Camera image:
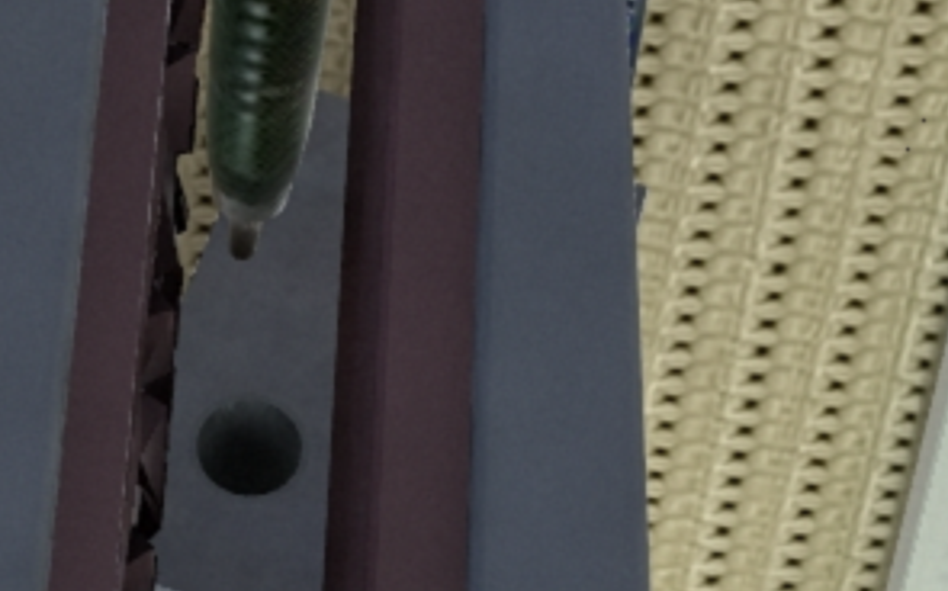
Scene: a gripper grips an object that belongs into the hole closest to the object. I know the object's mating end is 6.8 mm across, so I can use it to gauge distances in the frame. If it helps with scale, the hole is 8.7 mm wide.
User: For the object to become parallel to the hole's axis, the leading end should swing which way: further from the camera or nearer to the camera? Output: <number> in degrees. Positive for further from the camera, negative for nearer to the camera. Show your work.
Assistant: If it were straight, the object would be seen about 31° from end-on
It's seen about 30° from end-on
Its back end leans 31 - 30 = 1° nearer to the camera, so its leading end points further from the camera
Answer: -1
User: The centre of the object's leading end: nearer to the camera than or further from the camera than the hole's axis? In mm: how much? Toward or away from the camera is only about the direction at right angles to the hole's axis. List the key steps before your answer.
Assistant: Leading end at (242, 252), hole at (249, 447)
Gap along the axis ≈ 34.0 mm
Pushed straight in, it lands at (228, 469)
Its miss has a component of 23.1 px nearer to the camera
Scale that way ≈ 11.3 px/mm
Offset = 23.1 / 11.3 = 2.0 mm
Answer: Nearer, 2.0 mm
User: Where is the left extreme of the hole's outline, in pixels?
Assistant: (196, 443)
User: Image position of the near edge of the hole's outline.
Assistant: (246, 496)
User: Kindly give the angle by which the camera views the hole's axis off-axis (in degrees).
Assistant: 26°
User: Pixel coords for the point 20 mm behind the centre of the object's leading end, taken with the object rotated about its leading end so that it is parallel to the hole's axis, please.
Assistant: (252, 78)
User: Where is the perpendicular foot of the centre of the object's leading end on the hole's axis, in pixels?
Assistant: (266, 228)
